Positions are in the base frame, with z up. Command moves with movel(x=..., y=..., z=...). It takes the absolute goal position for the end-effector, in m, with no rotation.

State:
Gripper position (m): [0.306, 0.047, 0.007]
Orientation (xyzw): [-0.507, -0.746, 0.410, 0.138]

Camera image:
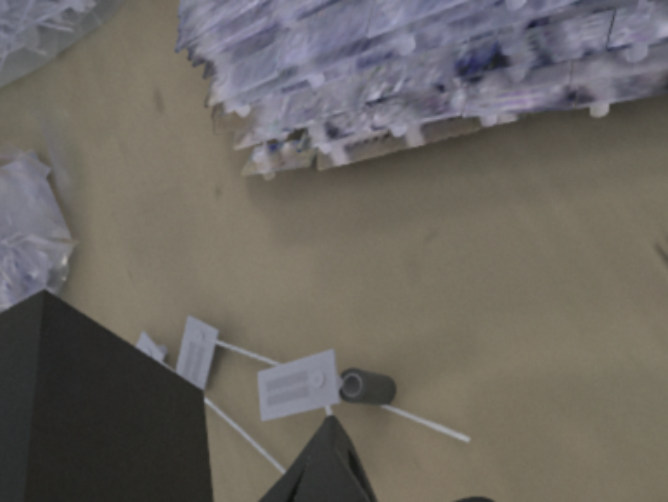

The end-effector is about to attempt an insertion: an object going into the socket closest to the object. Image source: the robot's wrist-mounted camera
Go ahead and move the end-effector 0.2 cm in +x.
movel(x=0.308, y=0.047, z=0.007)
